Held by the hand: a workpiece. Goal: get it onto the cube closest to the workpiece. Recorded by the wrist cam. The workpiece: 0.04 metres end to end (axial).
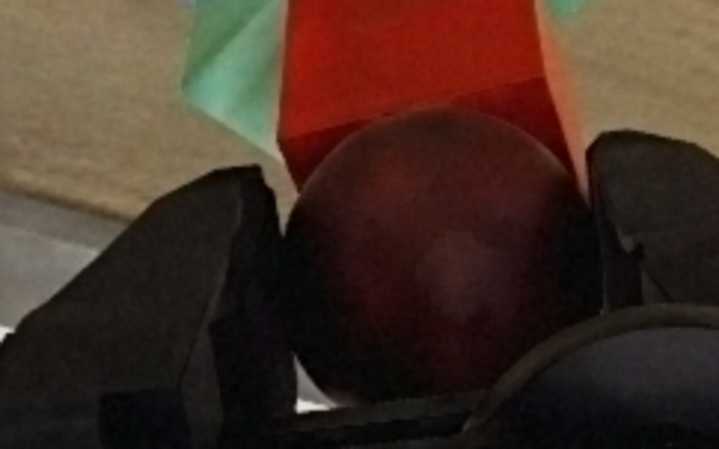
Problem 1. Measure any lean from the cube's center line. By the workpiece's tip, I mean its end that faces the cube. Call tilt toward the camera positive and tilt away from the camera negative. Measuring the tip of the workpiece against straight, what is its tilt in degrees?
-4°
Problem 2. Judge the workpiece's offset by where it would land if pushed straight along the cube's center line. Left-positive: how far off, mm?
0.6 mm
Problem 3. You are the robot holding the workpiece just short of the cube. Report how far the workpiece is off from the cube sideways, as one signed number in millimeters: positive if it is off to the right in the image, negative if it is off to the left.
-0.6 mm
